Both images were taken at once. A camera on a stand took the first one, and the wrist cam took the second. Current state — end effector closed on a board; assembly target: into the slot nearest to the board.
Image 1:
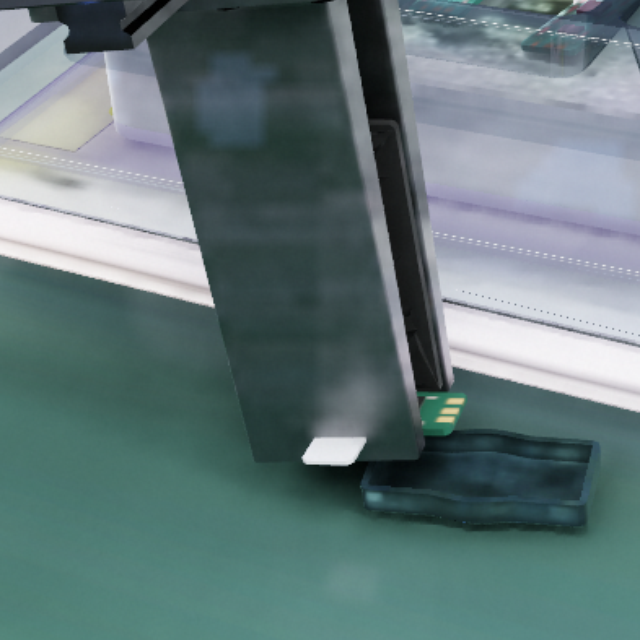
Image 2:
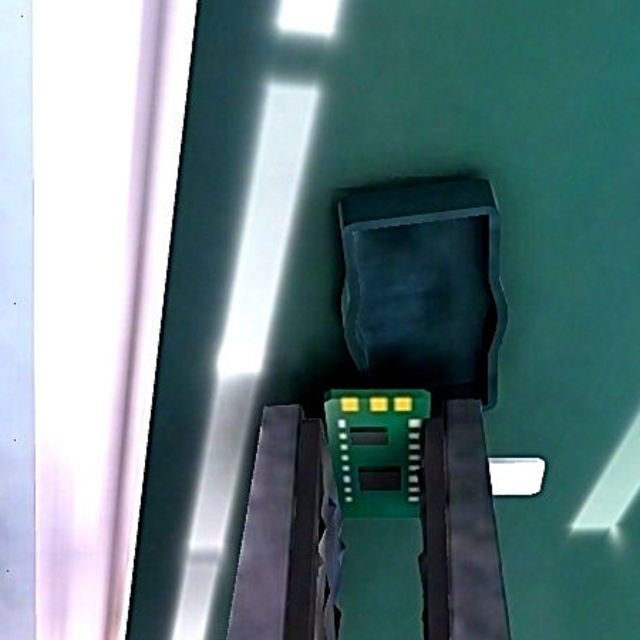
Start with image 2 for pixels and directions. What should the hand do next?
Tilt the board's rear end 8° right and 5° closer to the camera, pivoting on its leading end. Shift the board 7 mm right and 18 mm closer to the camera. Then push it straight in.
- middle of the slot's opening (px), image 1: (481, 465)
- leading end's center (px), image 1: (367, 416)
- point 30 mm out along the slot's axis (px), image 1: (467, 294)
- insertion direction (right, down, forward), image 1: [0.06, 0.82, 0.58]
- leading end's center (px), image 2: (379, 453)
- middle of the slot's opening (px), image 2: (426, 326)
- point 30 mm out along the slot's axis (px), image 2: (482, 610)
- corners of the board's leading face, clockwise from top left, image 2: (324, 388), (430, 388), (426, 508), (337, 508)
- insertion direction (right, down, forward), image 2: [-0.14, -0.65, 0.75]
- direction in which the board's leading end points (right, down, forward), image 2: [0.00, -0.73, 0.69]
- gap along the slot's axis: 2 mm
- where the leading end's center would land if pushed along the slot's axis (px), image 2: (377, 435)
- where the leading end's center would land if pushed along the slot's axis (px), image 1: (369, 429)
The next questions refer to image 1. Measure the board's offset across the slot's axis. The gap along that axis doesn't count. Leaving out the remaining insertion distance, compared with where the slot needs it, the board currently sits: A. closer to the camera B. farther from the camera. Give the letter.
B
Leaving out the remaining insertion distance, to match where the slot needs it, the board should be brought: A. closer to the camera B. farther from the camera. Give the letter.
A
